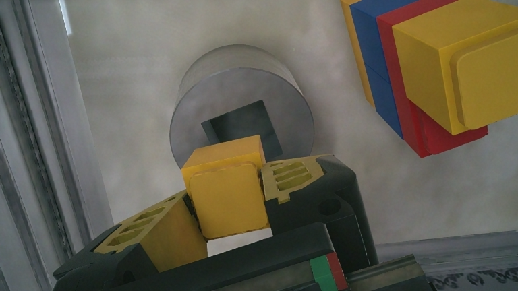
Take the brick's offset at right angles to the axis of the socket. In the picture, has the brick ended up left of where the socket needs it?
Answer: Yes
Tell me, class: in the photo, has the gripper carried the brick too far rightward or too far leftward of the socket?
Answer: It has carried it too far leftward.
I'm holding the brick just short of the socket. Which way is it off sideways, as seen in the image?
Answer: Left.
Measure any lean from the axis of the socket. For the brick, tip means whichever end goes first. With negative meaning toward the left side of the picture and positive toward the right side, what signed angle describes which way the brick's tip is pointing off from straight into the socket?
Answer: +4°
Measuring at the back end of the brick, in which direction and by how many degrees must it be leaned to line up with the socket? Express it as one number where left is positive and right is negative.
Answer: -4°
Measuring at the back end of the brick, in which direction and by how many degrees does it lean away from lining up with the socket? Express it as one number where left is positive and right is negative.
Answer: +4°
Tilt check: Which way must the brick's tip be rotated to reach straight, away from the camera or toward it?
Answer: The tip must be rotated 15° toward the camera.
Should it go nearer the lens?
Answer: Yes
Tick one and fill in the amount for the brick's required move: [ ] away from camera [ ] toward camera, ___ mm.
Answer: Toward camera, 11.5 mm
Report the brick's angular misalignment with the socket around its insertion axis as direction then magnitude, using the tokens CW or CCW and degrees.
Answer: CW 8
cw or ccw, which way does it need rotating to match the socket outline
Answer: ccw
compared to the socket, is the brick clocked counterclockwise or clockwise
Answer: clockwise
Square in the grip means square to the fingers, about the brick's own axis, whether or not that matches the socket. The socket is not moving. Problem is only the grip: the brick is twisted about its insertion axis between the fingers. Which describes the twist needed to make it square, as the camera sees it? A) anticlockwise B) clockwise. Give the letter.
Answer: A
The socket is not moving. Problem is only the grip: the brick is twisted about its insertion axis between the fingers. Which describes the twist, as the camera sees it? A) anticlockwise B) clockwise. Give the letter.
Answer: B
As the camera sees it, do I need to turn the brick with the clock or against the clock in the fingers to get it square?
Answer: against
